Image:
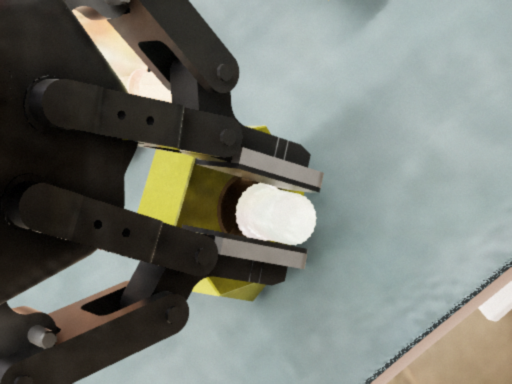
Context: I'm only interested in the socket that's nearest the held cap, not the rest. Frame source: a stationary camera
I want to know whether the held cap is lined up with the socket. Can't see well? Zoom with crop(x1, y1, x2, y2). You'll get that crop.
crop(180, 120, 320, 260)
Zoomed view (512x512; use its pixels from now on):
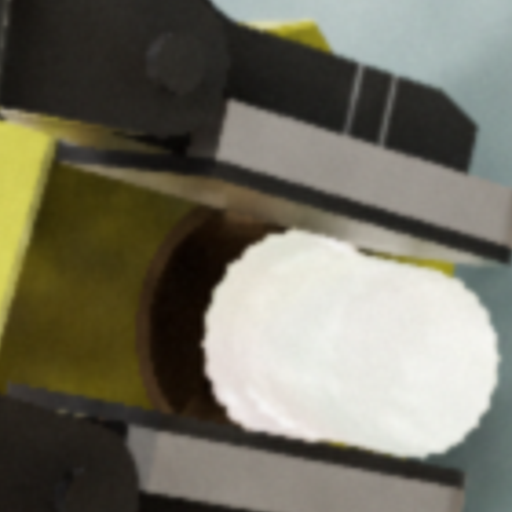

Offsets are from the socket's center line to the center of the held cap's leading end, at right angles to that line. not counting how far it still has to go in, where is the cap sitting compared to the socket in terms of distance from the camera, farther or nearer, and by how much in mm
farther, 3.1 mm

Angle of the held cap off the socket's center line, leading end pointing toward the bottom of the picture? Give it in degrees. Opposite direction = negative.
-3

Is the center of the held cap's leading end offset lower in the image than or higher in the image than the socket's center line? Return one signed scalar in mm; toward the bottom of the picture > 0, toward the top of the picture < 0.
0.5

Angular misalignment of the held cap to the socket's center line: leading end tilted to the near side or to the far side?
Far side

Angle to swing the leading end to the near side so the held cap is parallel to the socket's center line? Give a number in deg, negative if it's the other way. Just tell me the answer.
11

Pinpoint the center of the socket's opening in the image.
(234, 326)

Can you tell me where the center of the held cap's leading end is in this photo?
(288, 335)

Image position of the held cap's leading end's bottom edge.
(278, 442)

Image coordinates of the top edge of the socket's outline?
(242, 211)

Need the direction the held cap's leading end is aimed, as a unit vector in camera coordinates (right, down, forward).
[-0.53, -0.07, 0.85]

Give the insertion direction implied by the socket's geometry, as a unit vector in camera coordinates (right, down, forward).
[-0.69, -0.03, 0.73]

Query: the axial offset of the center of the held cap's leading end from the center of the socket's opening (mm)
4.2

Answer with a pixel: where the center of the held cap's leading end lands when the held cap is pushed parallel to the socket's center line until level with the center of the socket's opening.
(258, 333)

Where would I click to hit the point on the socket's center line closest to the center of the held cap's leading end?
(264, 328)
